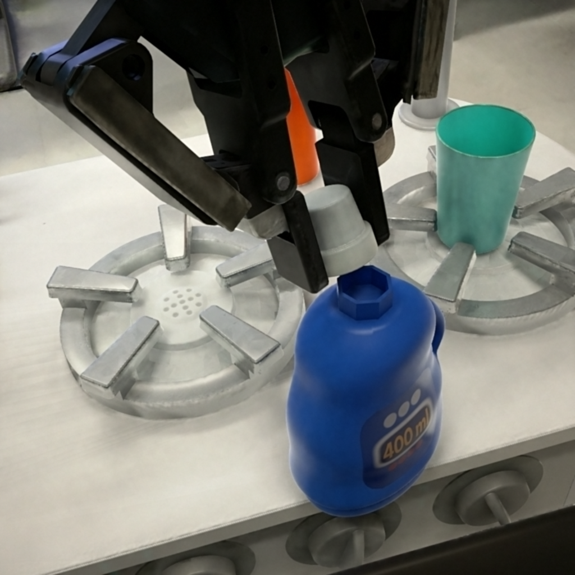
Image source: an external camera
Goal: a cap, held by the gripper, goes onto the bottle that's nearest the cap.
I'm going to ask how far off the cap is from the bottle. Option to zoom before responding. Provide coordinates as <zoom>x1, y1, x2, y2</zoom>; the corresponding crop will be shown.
<zoom>240, 160, 440, 360</zoom>
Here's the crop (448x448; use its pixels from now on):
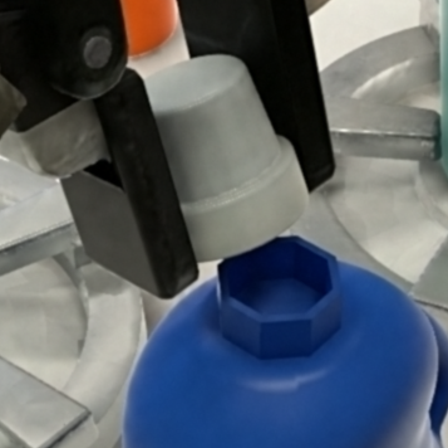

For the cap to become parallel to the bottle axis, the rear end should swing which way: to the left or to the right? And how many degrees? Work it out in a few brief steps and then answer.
Bottom at (230, 221)
20 mm back along its center line: (189, 104)
If it were straight, that would be at (227, 118)
The difference has a component of 39.0 px to the left
At about 6.89 px/mm, that's 39.0 / 6.89 = 5.7 mm
Its rear end leans asin(5.7 / 20) = 17° that way, so its bottom points to the right
So: Right, 17°

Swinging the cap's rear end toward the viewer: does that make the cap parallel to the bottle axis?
Yes

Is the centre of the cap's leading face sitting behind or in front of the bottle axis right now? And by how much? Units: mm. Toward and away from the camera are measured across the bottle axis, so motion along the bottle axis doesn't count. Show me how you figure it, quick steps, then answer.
Bottom at (230, 221), bottle at (278, 277)
Gap along the axis ≈ 7.8 mm
Pushed straight on, it lands at (231, 258)
Its miss has a component of 19.9 px away from the viewer
Scale that way ≈ 4.53 px/mm
Offset = 19.9 / 4.53 = 4.4 mm
So: Behind, 4.4 mm
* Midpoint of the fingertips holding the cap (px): (211, 219)
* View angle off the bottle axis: 45°
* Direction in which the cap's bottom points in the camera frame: [0.33, 0.84, 0.42]
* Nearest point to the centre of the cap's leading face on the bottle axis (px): (279, 240)
